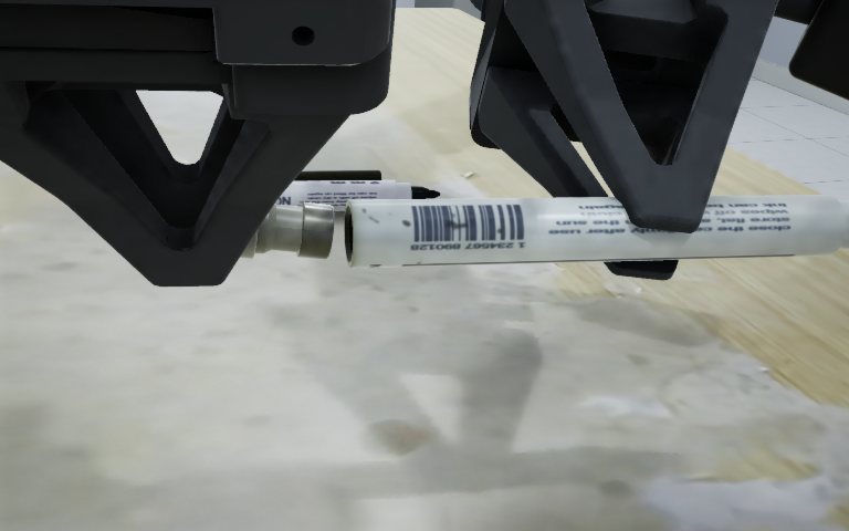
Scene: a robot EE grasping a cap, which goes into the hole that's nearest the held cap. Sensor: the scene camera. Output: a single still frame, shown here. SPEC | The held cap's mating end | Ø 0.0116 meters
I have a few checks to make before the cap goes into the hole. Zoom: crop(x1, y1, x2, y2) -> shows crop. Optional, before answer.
crop(220, 150, 380, 310)
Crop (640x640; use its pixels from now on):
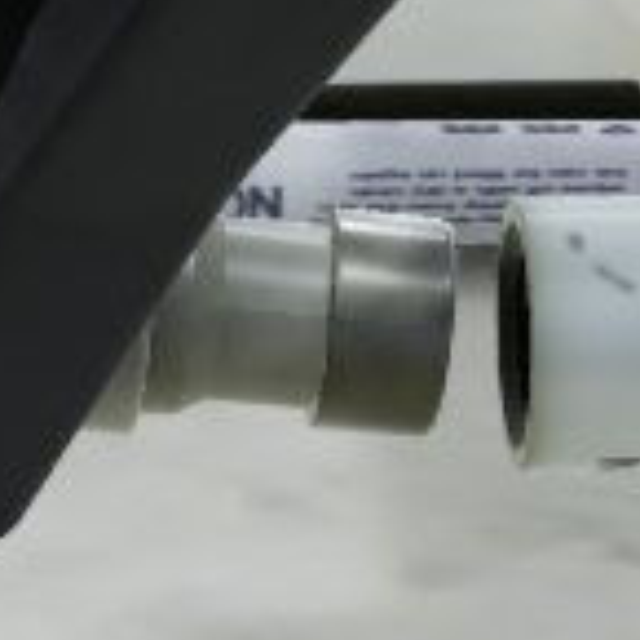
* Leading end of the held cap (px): (438, 330)
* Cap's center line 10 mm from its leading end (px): (248, 311)
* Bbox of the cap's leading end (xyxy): [420, 220, 457, 440]
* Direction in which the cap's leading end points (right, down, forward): [0.97, 0.09, 0.24]
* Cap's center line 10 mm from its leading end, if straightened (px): (247, 333)
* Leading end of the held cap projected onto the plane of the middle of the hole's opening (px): (514, 329)

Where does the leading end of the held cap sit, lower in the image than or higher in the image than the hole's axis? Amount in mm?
0.4 mm higher

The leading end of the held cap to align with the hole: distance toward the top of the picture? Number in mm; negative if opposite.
-0.4

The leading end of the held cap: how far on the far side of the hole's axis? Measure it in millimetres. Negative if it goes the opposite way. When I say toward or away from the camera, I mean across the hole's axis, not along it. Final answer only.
-0.4

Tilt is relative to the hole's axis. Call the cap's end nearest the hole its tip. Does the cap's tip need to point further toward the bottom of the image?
No

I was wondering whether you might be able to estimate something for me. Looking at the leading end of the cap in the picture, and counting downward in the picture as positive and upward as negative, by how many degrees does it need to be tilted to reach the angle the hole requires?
-7°
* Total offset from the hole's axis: 0.5 mm
